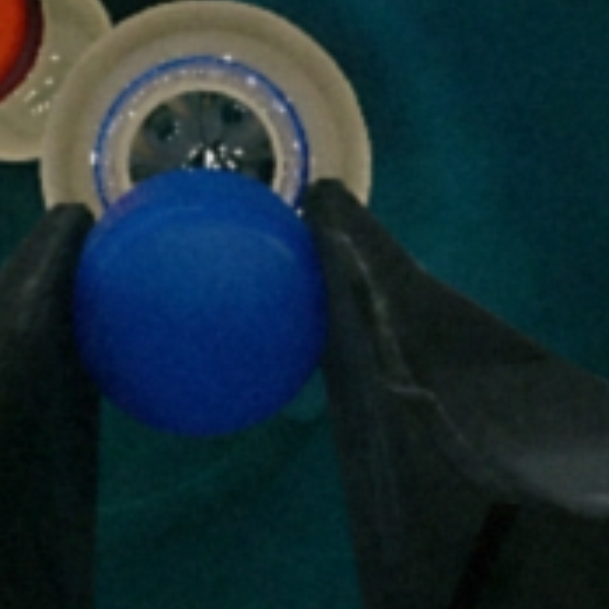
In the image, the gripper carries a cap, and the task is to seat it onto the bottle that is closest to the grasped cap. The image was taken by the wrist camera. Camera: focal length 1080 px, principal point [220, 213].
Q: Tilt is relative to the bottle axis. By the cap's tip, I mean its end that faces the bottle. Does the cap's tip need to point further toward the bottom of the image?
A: Yes

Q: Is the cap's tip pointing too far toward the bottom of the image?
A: No

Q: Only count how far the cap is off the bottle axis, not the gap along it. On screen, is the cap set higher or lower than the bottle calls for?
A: lower

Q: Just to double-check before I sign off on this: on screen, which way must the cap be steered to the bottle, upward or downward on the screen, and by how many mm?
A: Upward, 15.4 mm

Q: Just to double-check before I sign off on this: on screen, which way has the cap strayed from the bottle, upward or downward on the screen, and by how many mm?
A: Downward, 15.4 mm
